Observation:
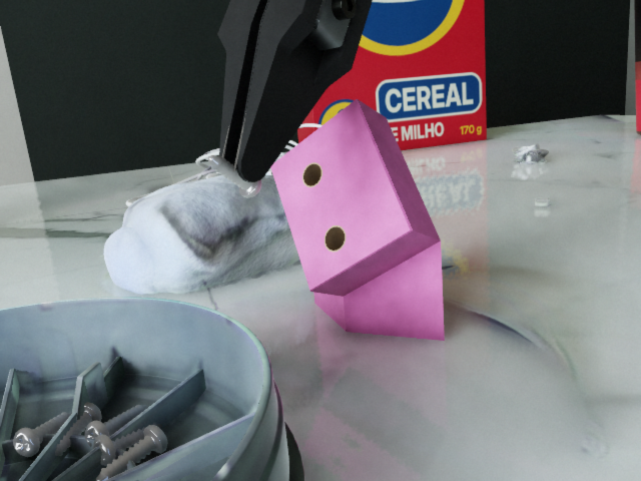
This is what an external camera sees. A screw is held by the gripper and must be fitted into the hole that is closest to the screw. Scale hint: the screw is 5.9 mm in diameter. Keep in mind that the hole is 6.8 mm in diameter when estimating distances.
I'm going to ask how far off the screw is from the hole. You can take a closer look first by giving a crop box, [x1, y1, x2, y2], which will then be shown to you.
[140, 110, 350, 320]
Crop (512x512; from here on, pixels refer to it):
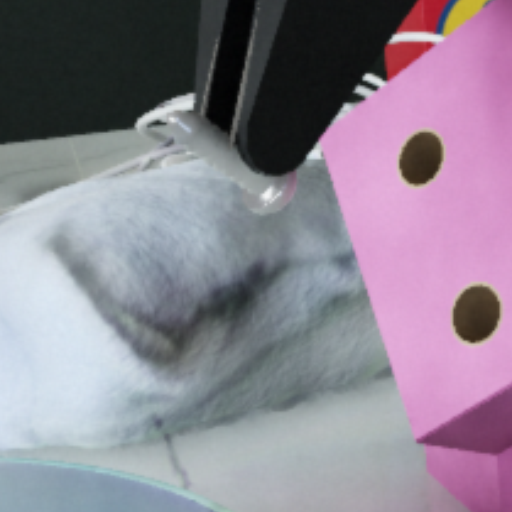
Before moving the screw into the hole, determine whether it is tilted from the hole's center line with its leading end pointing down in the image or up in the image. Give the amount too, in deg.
Down, 12 degrees
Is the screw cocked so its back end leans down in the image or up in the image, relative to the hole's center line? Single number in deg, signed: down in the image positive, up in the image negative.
-12
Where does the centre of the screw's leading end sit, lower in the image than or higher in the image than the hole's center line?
Higher
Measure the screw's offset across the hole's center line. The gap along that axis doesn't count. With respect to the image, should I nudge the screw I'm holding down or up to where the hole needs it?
down
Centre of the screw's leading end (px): [279, 191]
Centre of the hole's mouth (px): [476, 313]
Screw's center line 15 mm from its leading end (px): [170, 116]
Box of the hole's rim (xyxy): [452, 285, 500, 342]
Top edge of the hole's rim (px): [485, 285]
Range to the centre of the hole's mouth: 16.0 cm
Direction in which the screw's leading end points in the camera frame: [0.55, 0.37, 0.75]
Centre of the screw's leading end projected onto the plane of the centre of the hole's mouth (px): [486, 261]
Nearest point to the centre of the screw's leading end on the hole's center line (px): [266, 254]
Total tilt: 13 degrees
